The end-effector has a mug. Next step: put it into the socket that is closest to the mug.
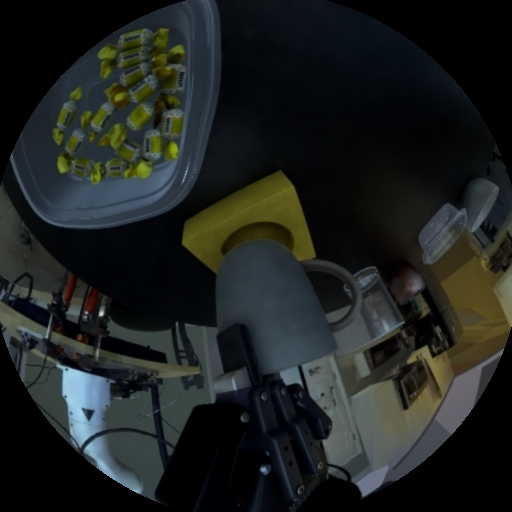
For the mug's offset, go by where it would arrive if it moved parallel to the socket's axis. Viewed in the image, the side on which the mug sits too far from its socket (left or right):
Left
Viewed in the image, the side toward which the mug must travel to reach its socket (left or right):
Right
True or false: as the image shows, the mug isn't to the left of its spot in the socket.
False
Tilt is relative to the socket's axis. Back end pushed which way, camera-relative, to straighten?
Toward the camera.
